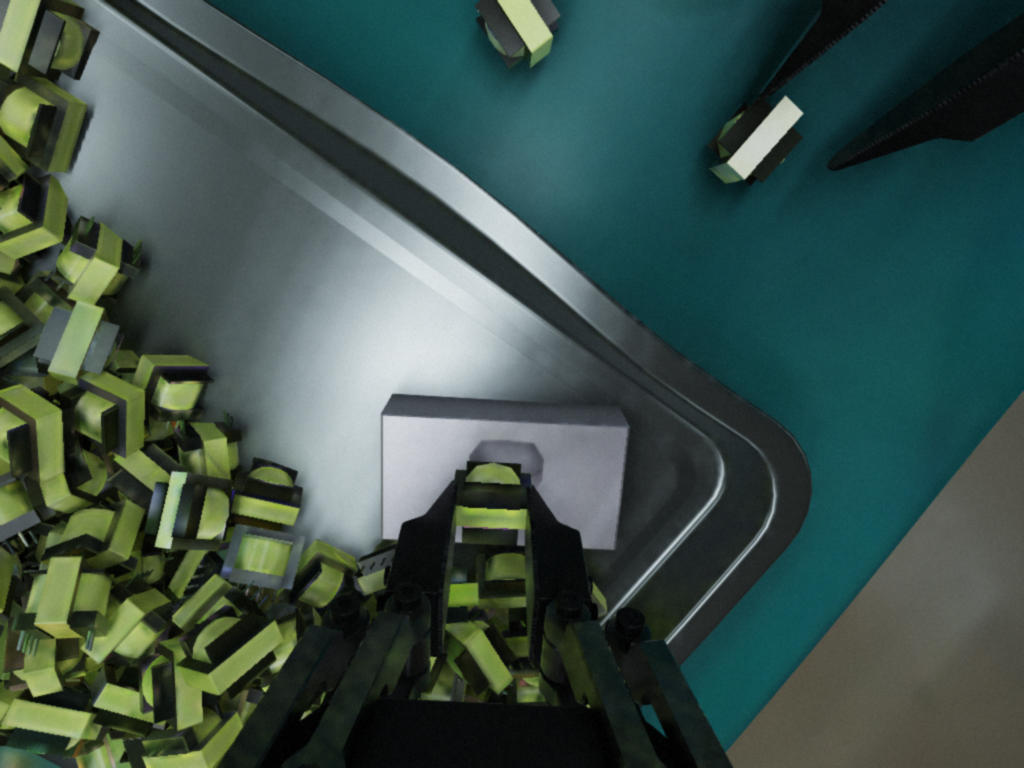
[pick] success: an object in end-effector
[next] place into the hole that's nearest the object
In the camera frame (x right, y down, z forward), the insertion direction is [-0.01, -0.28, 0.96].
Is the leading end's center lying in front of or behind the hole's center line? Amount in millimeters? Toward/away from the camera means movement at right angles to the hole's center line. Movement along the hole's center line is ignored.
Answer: 0.5 mm in front
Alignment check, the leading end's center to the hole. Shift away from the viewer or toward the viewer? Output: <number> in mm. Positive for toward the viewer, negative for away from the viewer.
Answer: -0.5
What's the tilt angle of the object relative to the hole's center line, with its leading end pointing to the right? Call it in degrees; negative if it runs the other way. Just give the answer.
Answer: 1
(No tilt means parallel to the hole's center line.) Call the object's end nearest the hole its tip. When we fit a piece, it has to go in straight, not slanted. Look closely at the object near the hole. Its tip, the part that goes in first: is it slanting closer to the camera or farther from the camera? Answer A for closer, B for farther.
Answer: A
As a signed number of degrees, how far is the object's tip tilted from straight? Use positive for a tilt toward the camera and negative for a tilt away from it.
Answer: +10°
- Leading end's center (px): [493, 481]
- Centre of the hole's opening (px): [505, 468]
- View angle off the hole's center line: 24°
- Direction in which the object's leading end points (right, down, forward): [0.01, -0.45, 0.89]
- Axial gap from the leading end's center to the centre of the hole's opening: 11.5 mm
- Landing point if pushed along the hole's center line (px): [493, 466]
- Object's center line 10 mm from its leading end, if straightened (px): [492, 495]
